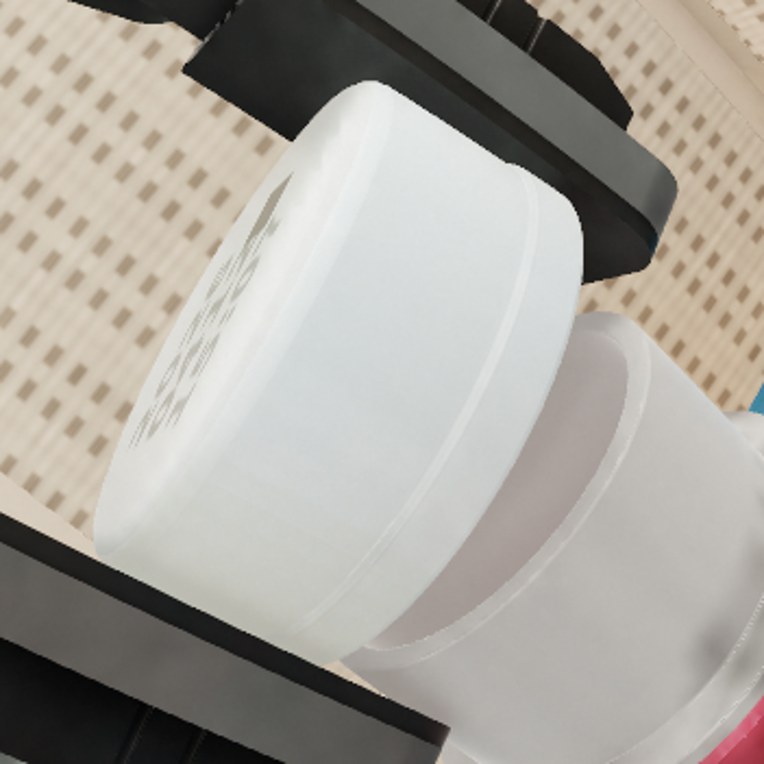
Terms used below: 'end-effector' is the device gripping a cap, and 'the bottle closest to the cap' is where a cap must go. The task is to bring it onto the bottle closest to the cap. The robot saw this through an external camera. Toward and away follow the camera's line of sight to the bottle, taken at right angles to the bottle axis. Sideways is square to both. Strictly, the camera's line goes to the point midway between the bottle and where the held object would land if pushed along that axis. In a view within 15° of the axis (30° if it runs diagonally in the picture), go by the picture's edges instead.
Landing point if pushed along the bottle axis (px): (469, 470)
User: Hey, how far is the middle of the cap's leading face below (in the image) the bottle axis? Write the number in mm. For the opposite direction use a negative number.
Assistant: -0.3
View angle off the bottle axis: 67°
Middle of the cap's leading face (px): (412, 421)
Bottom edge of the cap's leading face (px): (277, 643)
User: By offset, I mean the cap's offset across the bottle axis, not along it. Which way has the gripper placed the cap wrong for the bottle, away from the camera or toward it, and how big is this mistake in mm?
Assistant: Away from the camera, 1.8 mm.
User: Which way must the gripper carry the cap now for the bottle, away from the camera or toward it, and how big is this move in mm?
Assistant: Toward the camera, 1.8 mm.
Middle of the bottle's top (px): (474, 480)
